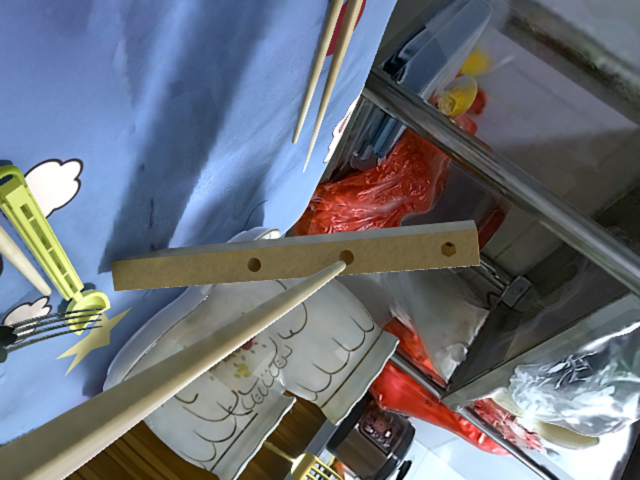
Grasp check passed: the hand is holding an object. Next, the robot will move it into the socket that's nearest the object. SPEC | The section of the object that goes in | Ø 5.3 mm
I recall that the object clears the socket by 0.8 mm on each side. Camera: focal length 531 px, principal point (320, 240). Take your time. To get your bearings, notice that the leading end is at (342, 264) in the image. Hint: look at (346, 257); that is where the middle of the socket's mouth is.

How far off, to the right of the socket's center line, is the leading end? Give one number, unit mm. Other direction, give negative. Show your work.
Leading end at (342, 264), socket at (346, 257)
Gap along the axis ≈ 24.4 mm
Pushed straight in, it lands at (353, 256)
Its miss has a component of 7.1 px to the right
Scale that way ≈ 2.13 px/mm
Offset = 7.1 / 2.13 = 3.3 mm
=> 3.3
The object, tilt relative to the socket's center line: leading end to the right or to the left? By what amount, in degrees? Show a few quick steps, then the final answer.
Leading end at (342, 264)
50 mm back along its center line: (301, 290)
If it were straight, that would be at (309, 287)
The difference has a component of 7.7 px to the left
At about 2.94 px/mm, that's 7.7 / 2.94 = 2.6 mm
Its back end leans asin(2.6 / 50) = 3° that way, so its leading end points to the right
=> Right, 3 degrees
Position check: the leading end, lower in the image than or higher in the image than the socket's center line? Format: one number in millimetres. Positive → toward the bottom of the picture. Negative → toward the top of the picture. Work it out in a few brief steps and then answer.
Leading end at (342, 264), socket at (346, 257)
Gap along the axis ≈ 24.4 mm
Pushed straight in, it lands at (353, 256)
Its miss has a component of 1.1 px toward the top of the picture
Scale that way ≈ 2.15 px/mm
Offset = 1.1 / 2.15 = 0.5 mm
=> -0.5
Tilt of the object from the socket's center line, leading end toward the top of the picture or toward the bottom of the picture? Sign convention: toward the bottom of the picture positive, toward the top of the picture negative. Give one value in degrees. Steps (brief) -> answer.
Leading end at (342, 264)
50 mm back along its center line: (301, 290)
If it were straight, that would be at (309, 287)
The difference has a component of 3.7 px toward the bottom of the picture
At about 3.01 px/mm, that's 3.7 / 3.01 = 1.2 mm
Its back end leans asin(1.2 / 50) = 1° that way, so its leading end points toward the top of the picture
=> -1
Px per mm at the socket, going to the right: 2.1
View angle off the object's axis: 18 degrees
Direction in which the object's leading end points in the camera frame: [0.31, -0.13, 0.94]
